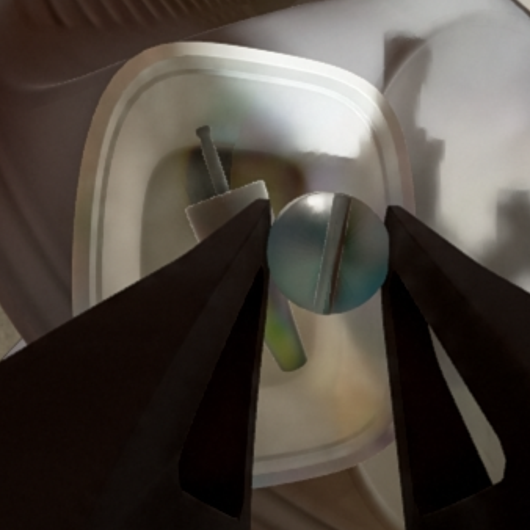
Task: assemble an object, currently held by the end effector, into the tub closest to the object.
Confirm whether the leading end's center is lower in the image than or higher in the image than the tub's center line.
Higher
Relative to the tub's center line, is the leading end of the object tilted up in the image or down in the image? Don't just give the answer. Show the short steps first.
Leading end at [324, 249]
10 mm back along its center line: [330, 253]
If it were straight, that would be at [343, 246]
The difference has a component of 5.4 px down in the image
At about 4.78 px/mm, that's 5.4 / 4.78 = 1.1 mm
Its back end leans asin(1.1 / 10) = 6° that way, so its leading end points up in the image
Answer: Up
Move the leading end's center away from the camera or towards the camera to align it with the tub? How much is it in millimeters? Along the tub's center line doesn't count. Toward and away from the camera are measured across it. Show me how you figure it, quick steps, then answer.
Leading end at [324, 249], tub at [262, 264]
Gap along the axis ≈ 5.9 mm
Pushed straight in, it lands at [315, 251]
Its miss has a component of 54.8 px away from the camera
Scale that way ≈ 3.92 px/mm
Offset = 54.8 / 3.92 = 14.0 mm
Answer: 14.0 mm towards
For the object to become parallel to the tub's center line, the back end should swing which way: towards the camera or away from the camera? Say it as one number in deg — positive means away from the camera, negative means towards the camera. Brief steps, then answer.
Leading end at [324, 249]
10 mm back along its center line: [330, 253]
If it were straight, that would be at [343, 246]
The difference has a component of 13.0 px towards the camera
At about 4.34 px/mm, that's 13.0 / 4.34 = 3.0 mm
Its back end leans asin(3.0 / 10) = 17° that way, so its leading end points away from the camera
Answer: 17
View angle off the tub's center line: 13°
